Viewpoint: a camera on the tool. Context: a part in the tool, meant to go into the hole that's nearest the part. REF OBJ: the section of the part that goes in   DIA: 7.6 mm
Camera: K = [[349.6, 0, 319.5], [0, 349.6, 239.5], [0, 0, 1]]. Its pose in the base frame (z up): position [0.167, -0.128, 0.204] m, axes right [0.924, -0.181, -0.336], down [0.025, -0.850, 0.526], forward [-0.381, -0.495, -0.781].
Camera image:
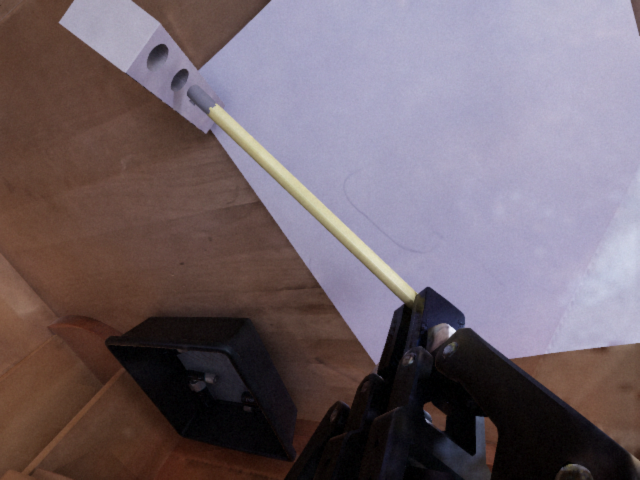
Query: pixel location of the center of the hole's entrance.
(179, 80)
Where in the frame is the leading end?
(192, 90)
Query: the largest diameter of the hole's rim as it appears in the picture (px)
26
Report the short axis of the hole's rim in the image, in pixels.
13
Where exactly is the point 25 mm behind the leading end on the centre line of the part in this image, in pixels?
(229, 125)
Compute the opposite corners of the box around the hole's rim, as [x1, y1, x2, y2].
[170, 68, 188, 91]
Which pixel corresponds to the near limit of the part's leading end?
(188, 87)
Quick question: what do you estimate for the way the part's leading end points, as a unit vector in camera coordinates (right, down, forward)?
[-0.72, -0.69, 0.08]
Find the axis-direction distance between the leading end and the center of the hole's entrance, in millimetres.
7
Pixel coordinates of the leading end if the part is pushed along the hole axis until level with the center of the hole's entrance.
(179, 80)
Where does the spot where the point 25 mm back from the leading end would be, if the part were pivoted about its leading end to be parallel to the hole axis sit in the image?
(235, 123)
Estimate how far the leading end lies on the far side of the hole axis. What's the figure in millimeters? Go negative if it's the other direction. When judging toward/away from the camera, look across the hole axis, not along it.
0
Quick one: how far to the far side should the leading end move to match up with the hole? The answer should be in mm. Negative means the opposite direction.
0
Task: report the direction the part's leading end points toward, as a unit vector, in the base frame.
[-0.71, 0.68, -0.18]
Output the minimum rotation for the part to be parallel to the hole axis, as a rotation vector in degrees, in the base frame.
[7, 8, 0]
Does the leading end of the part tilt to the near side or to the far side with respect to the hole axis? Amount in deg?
9.0° to the far side
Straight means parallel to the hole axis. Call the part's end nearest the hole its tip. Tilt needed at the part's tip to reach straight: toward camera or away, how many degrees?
Toward, 9.0°
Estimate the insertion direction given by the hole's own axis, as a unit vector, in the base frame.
[-0.73, 0.69, 0.00]
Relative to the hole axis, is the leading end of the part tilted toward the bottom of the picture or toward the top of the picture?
up
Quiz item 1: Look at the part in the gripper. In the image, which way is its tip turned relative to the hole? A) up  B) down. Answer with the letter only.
A
